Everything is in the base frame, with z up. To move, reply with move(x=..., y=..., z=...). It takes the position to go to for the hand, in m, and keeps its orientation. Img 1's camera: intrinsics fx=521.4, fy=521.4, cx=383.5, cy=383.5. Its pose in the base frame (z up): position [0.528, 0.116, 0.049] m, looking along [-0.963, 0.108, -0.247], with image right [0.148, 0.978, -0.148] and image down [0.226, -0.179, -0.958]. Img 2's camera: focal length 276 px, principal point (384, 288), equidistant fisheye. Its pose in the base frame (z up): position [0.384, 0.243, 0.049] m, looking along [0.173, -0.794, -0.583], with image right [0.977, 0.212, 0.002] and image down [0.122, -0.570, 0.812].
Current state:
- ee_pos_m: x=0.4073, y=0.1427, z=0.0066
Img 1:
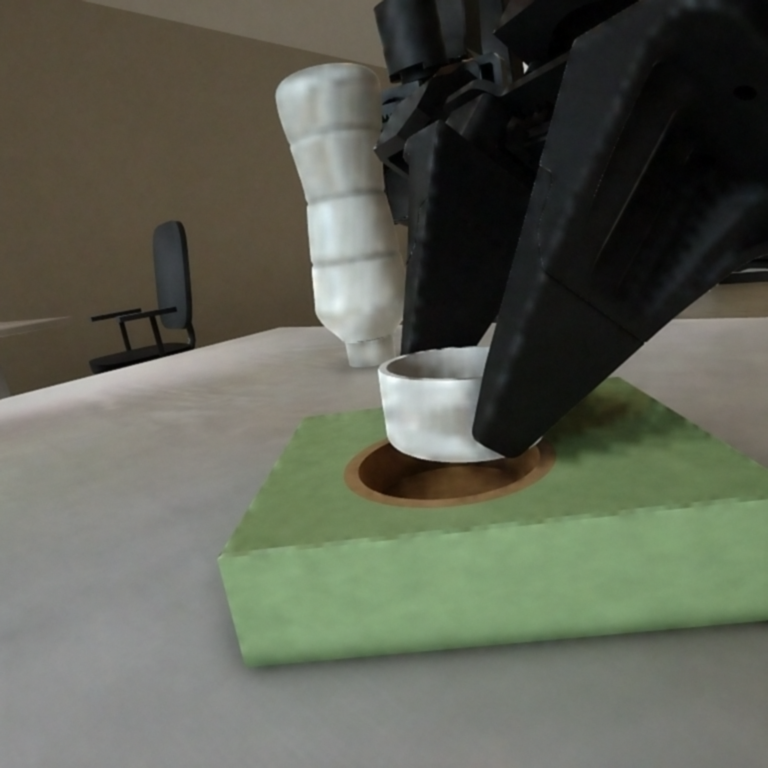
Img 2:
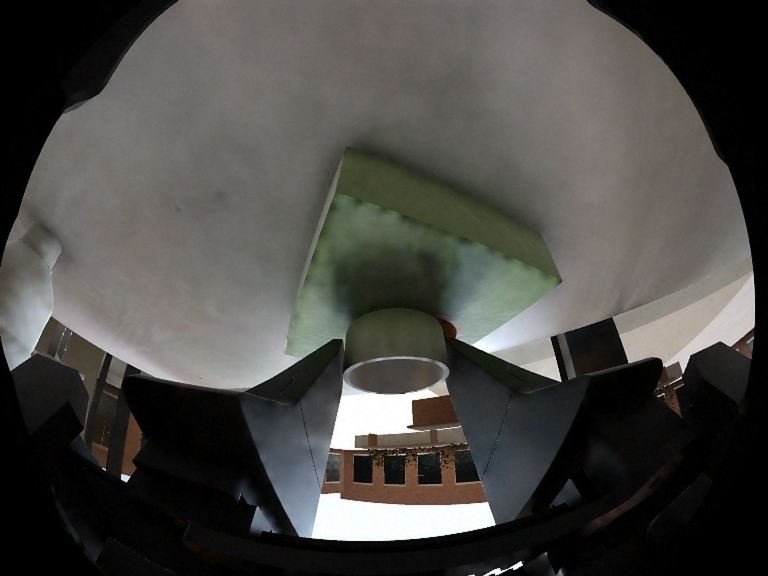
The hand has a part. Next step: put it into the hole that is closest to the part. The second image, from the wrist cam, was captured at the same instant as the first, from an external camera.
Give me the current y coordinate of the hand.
0.1427
